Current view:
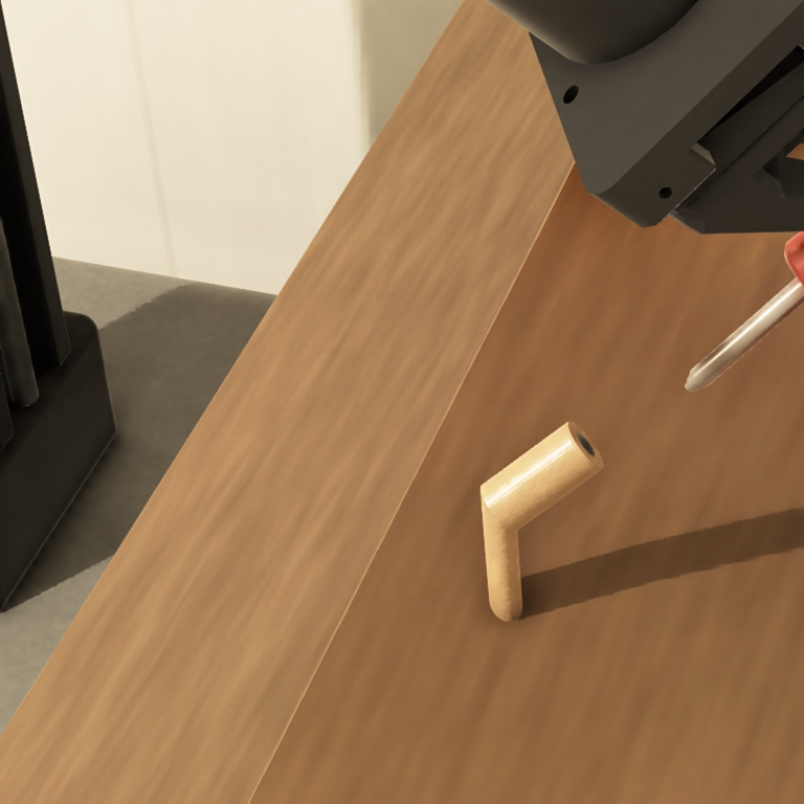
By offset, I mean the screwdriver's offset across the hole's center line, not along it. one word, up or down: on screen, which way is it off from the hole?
down

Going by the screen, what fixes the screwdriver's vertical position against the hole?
Bring it higher

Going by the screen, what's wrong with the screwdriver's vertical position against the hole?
It's low

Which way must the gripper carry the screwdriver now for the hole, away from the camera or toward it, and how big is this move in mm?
Toward the camera, 4.8 mm.

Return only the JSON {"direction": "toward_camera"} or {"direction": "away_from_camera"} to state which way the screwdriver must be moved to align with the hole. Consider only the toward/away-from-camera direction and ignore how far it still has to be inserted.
{"direction": "toward_camera"}

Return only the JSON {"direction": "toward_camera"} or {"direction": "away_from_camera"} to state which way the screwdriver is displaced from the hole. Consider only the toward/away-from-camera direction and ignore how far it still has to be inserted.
{"direction": "away_from_camera"}

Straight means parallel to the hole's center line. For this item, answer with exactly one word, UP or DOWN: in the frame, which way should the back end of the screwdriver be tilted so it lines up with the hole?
DOWN
